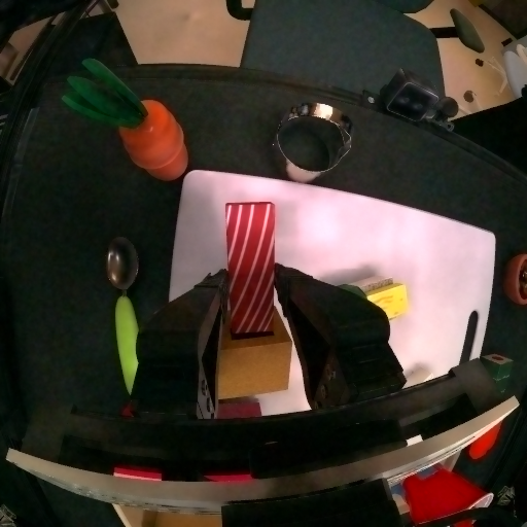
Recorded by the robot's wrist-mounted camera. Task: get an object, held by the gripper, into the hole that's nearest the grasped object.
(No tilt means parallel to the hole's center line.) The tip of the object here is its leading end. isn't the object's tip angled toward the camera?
yes

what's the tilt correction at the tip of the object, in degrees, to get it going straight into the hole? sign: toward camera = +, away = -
-2.3°
